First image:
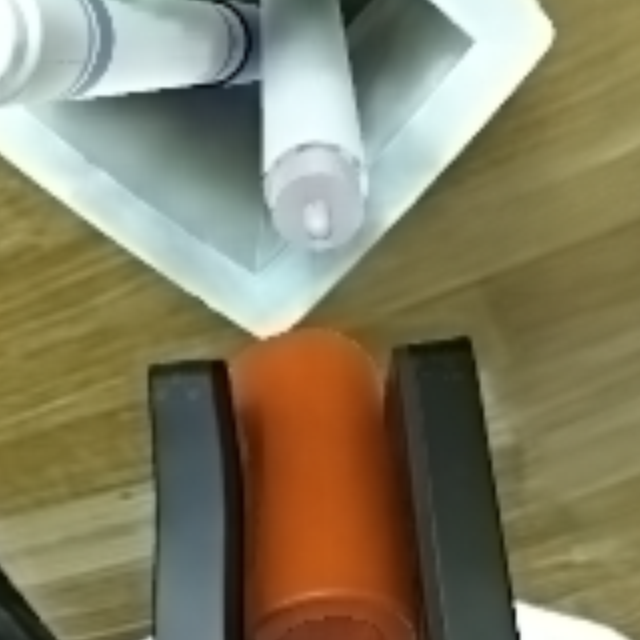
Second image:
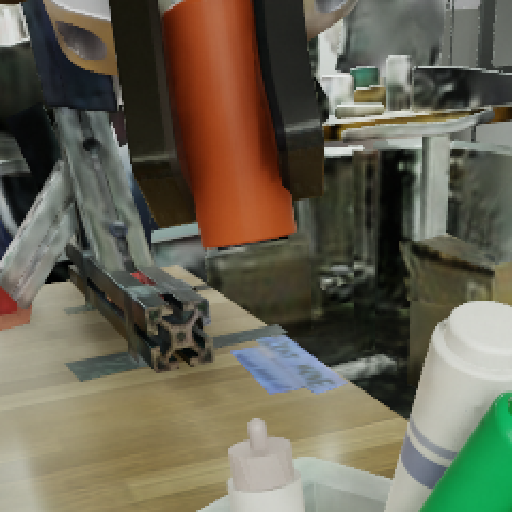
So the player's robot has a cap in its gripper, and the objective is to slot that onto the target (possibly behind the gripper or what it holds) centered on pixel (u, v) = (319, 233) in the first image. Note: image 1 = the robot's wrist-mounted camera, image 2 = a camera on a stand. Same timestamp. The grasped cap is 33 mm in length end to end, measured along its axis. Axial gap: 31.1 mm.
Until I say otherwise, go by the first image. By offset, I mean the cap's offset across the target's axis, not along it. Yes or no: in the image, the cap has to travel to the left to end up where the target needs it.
No
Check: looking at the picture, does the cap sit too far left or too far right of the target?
Too far left
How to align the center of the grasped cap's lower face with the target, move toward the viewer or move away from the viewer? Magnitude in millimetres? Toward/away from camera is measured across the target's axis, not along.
Toward, 2 mm
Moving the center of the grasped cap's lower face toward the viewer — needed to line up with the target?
Yes
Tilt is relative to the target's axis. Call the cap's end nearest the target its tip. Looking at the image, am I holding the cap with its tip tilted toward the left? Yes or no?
Yes
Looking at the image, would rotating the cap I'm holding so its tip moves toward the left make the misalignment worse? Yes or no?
Yes
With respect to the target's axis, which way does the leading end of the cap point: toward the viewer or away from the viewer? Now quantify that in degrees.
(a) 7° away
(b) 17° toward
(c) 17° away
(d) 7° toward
d
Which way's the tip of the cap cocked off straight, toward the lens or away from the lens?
Toward
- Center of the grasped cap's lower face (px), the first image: [302, 387]
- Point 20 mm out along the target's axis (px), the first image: [315, 314]
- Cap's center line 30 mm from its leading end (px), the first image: [327, 621]
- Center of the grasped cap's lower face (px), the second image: [249, 240]
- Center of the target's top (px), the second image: [256, 420]
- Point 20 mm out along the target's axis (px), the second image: [247, 311]
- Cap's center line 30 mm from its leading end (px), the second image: [214, 27]
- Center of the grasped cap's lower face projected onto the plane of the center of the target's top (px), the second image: [262, 415]
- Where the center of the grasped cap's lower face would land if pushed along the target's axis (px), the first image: [310, 248]
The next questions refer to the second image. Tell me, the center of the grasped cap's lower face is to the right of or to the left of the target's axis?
Right
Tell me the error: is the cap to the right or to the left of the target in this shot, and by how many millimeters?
To the right, 1 millimeter
